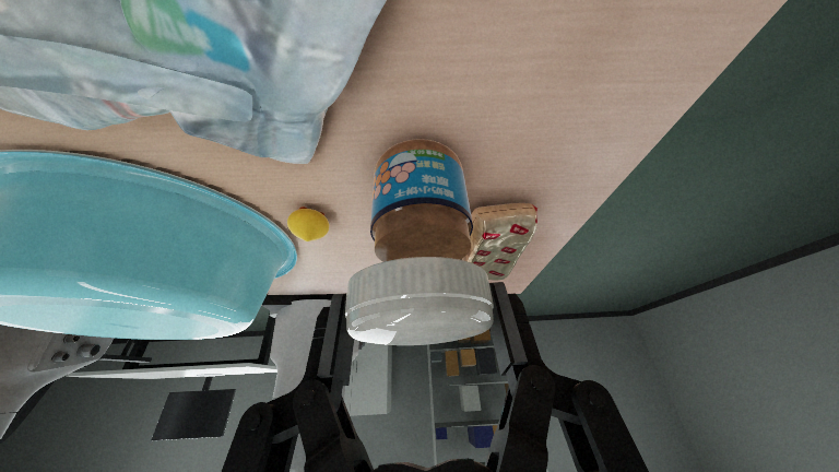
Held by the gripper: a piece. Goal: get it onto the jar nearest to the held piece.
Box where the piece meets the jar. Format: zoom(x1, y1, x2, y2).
zoom(270, 120, 520, 370)
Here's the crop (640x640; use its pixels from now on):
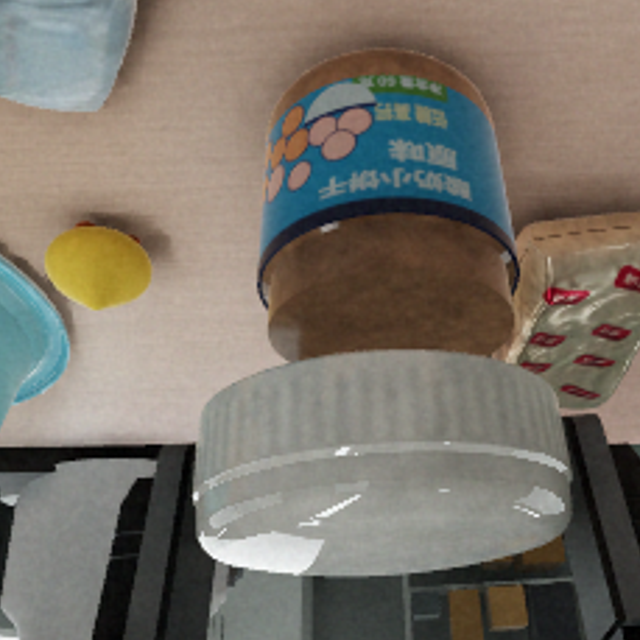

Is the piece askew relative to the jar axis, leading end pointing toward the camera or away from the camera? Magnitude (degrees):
toward, 1°

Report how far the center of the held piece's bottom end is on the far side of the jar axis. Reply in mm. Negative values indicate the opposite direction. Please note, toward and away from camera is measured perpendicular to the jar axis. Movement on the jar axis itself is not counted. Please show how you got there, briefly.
Leading end at [379, 422], jar at [391, 335]
Gap along the axis ≈ 30.5 mm
Pushed straight on, it lands at [373, 291]
Its miss has a component of 44.2 px toward the camera
Scale that way ≈ 2.02 px/mm
Offset = 44.2 / 2.02 = 21.9 mm
Final answer: -21.9

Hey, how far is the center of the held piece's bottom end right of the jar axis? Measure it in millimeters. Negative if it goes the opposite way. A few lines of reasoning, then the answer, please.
Leading end at [379, 422], jar at [391, 335]
Gap along the axis ≈ 30.5 mm
Pushed straight on, it lands at [373, 291]
Its miss has a component of 15.5 px left
Scale that way ≈ 4.19 px/mm
Offset = 15.5 / 4.19 = 3.7 mm
Final answer: -3.7

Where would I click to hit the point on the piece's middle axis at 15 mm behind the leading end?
[383, 498]

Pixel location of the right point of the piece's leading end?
[553, 411]

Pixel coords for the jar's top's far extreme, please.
[392, 383]

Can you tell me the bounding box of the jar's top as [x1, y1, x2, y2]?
[267, 268, 514, 383]

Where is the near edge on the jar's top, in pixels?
[389, 268]

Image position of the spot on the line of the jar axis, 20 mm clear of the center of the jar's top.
[395, 410]

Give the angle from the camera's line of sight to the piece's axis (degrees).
71°

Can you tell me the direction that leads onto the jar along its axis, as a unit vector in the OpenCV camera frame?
[-0.05, -0.86, 0.51]

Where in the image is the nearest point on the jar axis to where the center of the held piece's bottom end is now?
[398, 453]

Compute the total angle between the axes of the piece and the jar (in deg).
1°
